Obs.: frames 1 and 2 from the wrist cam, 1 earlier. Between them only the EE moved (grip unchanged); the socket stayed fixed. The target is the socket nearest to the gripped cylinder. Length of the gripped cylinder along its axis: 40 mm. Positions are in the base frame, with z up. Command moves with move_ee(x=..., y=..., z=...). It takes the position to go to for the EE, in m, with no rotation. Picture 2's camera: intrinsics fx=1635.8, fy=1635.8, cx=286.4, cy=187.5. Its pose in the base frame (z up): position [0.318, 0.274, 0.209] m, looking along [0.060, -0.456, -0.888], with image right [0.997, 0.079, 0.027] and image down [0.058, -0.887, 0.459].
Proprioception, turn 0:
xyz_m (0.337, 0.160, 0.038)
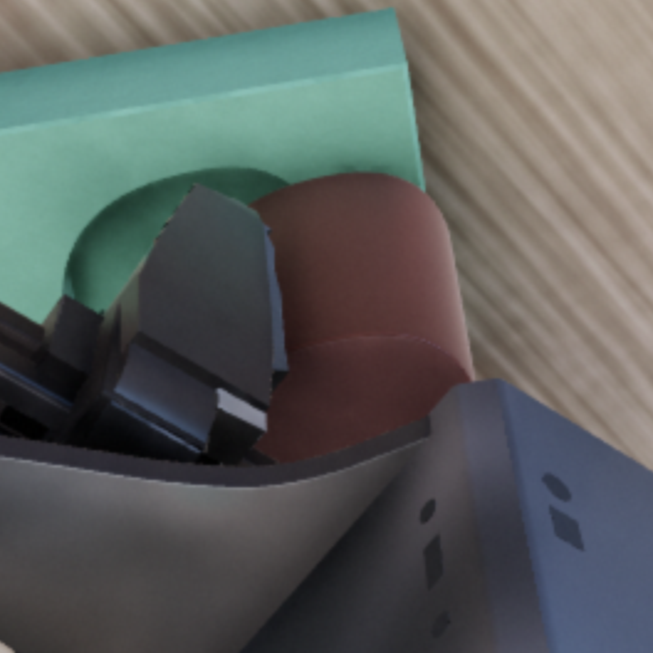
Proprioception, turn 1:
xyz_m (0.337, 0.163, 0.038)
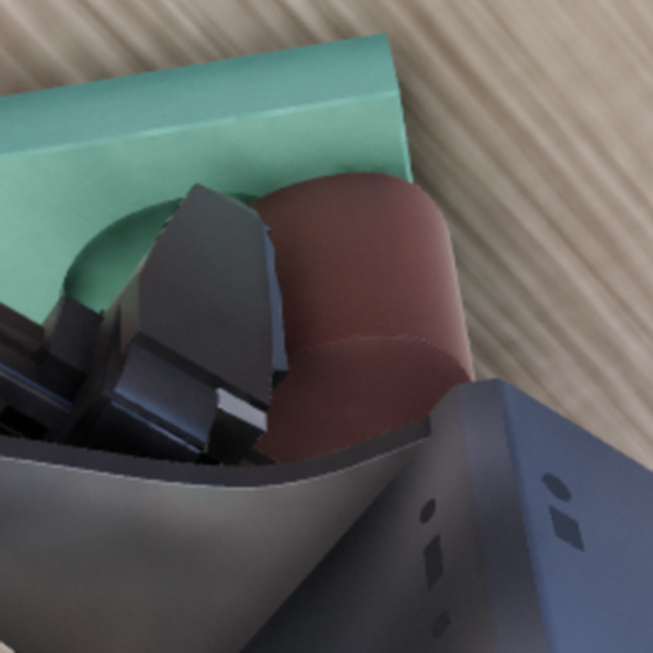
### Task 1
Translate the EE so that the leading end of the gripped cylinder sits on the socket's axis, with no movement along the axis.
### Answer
move_ee(x=0.319, y=0.157, z=0.038)
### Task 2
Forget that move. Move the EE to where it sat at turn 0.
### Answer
move_ee(x=0.337, y=0.160, z=0.038)
